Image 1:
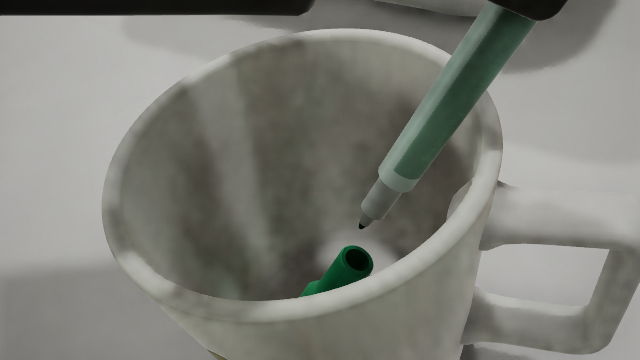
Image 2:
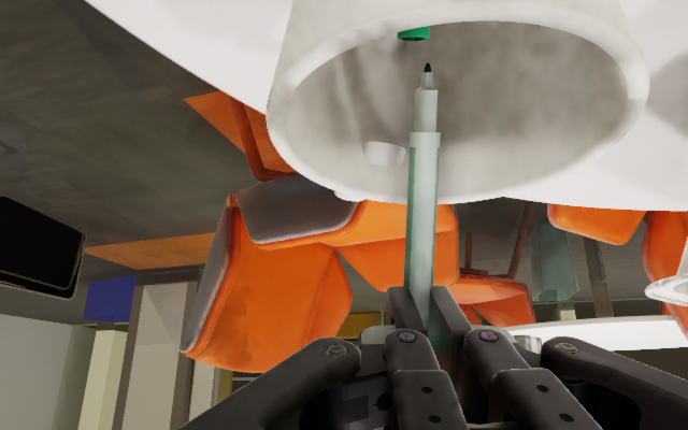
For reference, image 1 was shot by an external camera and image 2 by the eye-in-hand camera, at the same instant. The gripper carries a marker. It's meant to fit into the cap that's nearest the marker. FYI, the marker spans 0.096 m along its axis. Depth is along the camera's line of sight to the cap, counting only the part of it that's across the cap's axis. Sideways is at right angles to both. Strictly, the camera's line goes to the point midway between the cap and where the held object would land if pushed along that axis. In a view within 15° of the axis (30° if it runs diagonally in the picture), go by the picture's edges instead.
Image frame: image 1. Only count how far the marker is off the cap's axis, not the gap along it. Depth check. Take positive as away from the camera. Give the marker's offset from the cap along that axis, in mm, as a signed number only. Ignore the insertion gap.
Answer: +3

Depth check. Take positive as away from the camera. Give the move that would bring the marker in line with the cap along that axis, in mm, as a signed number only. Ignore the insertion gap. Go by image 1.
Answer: -3

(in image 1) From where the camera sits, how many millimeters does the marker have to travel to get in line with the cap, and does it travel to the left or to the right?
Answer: 4 mm, to the right

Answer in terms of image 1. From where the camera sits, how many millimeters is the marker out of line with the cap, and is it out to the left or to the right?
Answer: 4 mm, to the left

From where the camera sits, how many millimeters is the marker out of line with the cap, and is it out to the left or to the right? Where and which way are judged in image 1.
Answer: 4 mm, to the left
